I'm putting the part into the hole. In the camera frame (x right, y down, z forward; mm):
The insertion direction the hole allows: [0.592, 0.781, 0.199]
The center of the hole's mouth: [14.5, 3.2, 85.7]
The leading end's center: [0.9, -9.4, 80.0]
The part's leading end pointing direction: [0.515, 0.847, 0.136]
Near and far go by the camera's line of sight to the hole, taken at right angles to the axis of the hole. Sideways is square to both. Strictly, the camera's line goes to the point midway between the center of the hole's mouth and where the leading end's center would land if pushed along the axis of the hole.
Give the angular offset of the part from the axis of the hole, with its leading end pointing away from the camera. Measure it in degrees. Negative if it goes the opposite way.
-4.2
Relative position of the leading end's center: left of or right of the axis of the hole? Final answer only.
Left
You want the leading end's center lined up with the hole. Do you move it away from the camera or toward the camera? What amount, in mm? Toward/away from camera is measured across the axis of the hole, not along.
2 mm away
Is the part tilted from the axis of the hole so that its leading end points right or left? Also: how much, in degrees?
5.4° left
